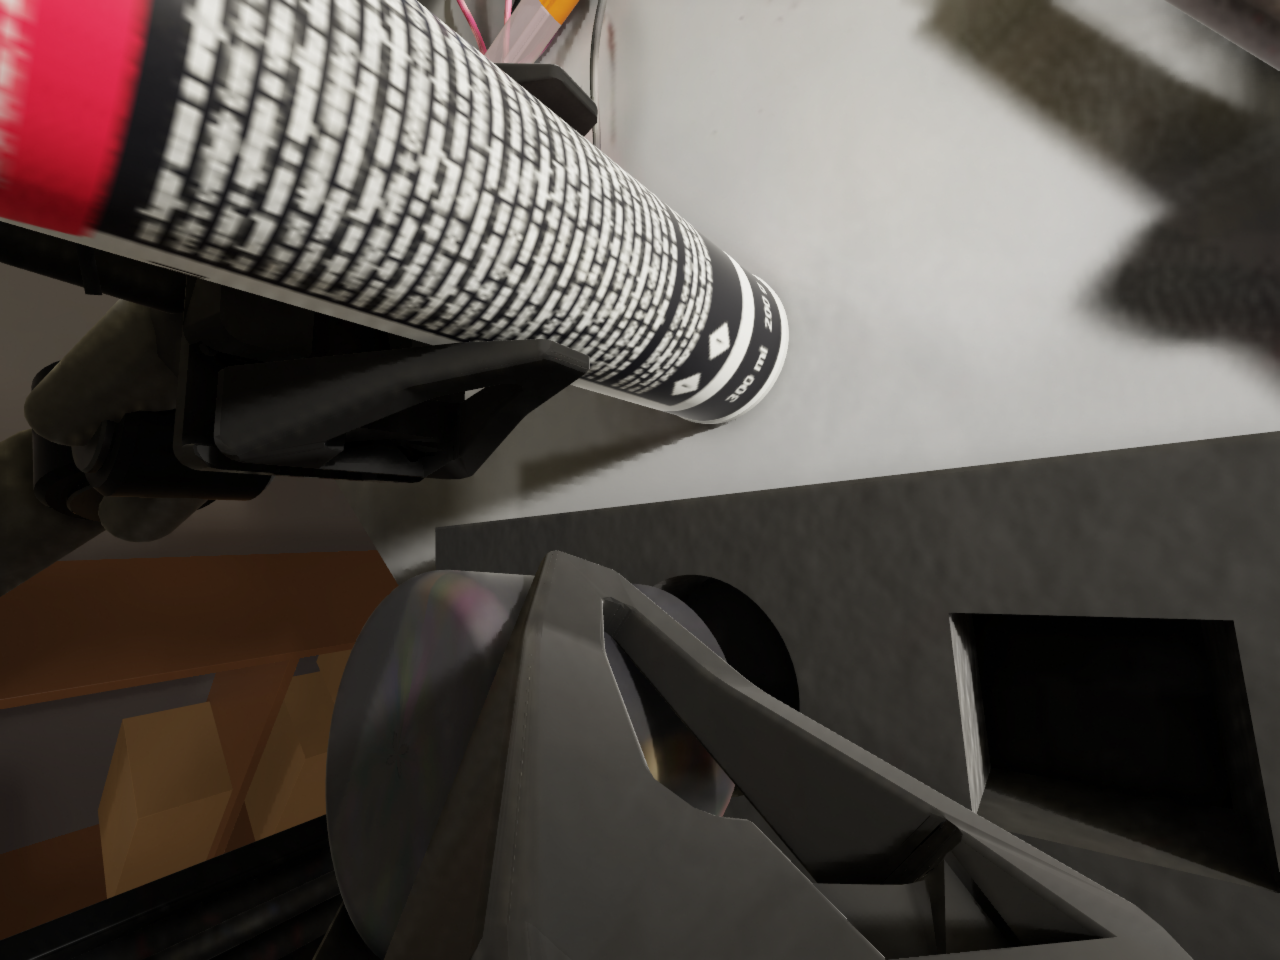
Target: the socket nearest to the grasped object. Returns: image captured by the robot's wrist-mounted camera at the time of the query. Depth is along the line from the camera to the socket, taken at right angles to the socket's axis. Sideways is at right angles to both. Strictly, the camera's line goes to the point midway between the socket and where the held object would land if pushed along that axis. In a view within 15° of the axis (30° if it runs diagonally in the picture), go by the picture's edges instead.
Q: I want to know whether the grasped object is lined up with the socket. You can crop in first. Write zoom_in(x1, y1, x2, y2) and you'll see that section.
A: zoom_in(200, 320, 840, 960)
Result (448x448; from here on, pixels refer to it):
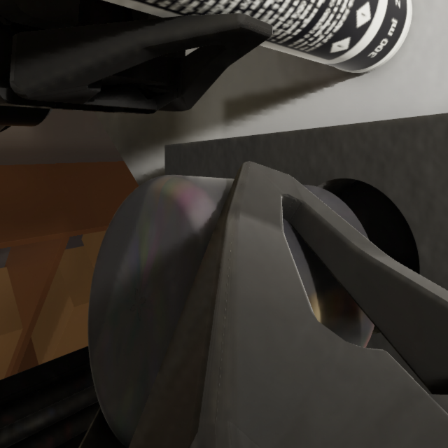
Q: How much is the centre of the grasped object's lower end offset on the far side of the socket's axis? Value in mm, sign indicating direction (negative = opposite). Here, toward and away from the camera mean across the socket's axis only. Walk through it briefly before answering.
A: Leading end at [300, 275], socket at [347, 253]
Gap along the axis ≈ 31.5 mm
Pushed straight in, it lands at [354, 252]
Its miss has a component of 6.5 px to the near side
Scale that way ≈ 2.23 px/mm
Offset = 6.5 / 2.23 = 2.9 mm
Answer: -2.9
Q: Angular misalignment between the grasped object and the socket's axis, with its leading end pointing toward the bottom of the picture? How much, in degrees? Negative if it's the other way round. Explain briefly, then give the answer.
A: Leading end at [300, 275]
50 mm back along its center line: [140, 303]
If it were straight, that would be at [141, 342]
The difference has a component of 37.2 px toward the top of the picture
At about 5.35 px/mm, that's 37.2 / 5.35 = 7.0 mm
Its rear end leans asin(7.0 / 50) = 8° that way, so its leading end points toward the bottom of the picture
Answer: 8
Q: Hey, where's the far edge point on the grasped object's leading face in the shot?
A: [243, 298]
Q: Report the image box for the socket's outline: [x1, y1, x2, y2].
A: [291, 178, 419, 334]
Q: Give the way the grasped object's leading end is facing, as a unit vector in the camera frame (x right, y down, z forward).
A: [0.64, 0.20, 0.74]
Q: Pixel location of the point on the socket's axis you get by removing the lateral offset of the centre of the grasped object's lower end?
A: [292, 276]
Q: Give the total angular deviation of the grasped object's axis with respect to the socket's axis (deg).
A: 8 degrees
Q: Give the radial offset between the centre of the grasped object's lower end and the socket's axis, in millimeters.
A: 3.0 mm
